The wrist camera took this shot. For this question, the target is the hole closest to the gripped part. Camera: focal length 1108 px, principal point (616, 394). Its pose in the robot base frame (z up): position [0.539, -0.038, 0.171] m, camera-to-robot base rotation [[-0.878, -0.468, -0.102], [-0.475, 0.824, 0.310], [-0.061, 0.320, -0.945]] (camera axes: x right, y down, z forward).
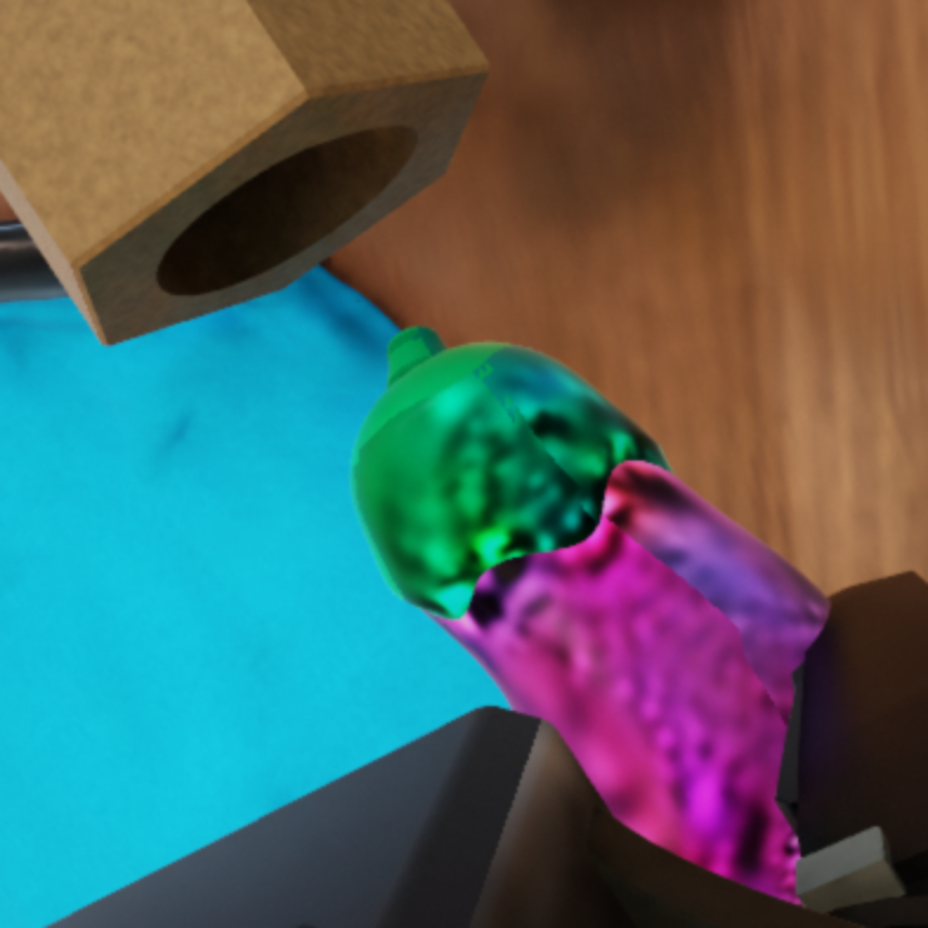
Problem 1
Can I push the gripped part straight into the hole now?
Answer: Not yet. Shift the gripped part 2.3 mm to the left and 5.3 mm away from the viewer. Then guide it straight in.
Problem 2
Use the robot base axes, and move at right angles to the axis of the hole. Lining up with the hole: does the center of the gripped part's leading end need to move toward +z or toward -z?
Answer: -z
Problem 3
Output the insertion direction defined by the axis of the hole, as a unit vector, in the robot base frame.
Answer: [0.87, -0.42, -0.25]
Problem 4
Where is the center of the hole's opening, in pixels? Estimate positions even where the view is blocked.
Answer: (293, 212)
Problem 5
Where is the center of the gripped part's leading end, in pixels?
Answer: (401, 332)
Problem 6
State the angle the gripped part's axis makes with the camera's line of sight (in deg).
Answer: 80.9°
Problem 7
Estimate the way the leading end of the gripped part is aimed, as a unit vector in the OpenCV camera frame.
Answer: [-0.55, -0.83, 0.01]
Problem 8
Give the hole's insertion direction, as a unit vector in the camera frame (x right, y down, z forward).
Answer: [-0.55, -0.83, 0.02]
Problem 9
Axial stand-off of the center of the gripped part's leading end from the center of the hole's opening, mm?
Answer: 16.9 mm
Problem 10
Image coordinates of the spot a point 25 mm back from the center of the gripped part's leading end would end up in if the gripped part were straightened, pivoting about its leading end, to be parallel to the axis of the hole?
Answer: (546, 550)
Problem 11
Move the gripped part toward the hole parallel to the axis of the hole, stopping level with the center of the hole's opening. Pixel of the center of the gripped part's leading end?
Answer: (304, 186)
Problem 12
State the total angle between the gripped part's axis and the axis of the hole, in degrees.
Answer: 0.5°
